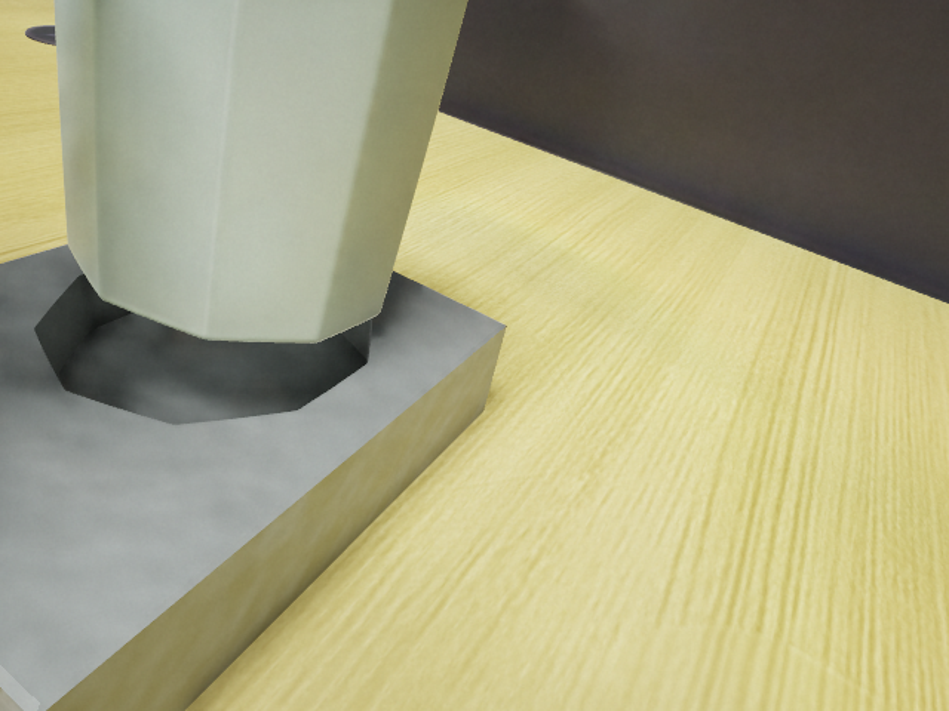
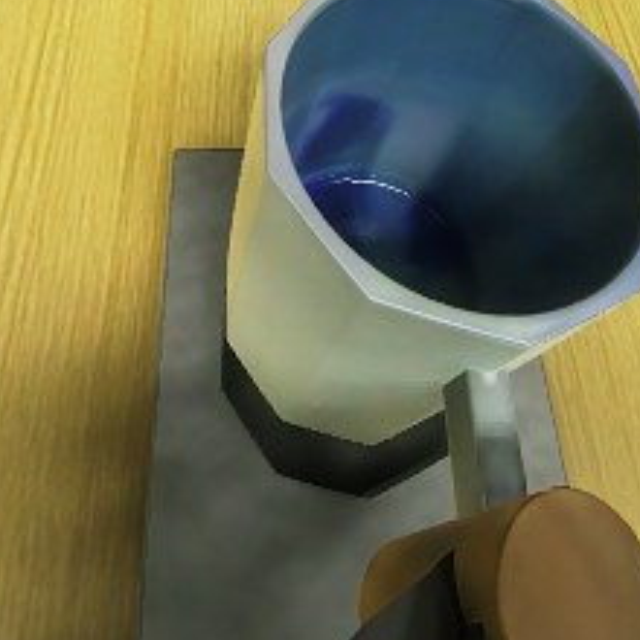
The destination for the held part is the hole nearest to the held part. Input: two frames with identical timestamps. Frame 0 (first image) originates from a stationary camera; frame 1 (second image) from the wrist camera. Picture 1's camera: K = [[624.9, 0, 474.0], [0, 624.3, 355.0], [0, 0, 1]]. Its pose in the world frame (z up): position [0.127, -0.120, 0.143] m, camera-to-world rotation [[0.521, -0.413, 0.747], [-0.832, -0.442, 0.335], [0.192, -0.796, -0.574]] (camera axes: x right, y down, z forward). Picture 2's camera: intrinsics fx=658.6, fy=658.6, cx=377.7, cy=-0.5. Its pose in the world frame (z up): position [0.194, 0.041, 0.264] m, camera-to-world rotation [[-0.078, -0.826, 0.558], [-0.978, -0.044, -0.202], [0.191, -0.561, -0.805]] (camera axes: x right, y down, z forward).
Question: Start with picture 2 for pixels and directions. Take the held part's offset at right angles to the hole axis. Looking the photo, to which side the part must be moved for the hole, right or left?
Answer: Right

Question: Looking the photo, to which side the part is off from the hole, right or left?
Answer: Left

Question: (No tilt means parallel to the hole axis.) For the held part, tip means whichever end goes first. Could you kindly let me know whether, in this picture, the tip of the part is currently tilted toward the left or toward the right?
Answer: The tip is tilted toward the left.

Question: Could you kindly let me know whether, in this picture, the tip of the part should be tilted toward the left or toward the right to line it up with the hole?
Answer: The tip should be tilted toward the right.

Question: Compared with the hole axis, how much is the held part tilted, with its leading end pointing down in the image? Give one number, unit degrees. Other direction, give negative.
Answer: 6.7

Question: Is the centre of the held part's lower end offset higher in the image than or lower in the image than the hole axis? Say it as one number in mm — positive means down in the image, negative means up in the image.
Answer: -9.4
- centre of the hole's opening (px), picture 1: (220, 318)
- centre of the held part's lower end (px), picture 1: (242, 263)
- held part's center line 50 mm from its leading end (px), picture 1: (266, 77)
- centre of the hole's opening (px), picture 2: (357, 328)
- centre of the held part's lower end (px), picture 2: (357, 286)
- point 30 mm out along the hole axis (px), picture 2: (375, 310)
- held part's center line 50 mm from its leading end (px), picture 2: (400, 220)
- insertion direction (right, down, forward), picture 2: [-0.19, 0.56, 0.81]
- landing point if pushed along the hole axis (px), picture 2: (350, 295)
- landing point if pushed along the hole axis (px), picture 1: (243, 303)
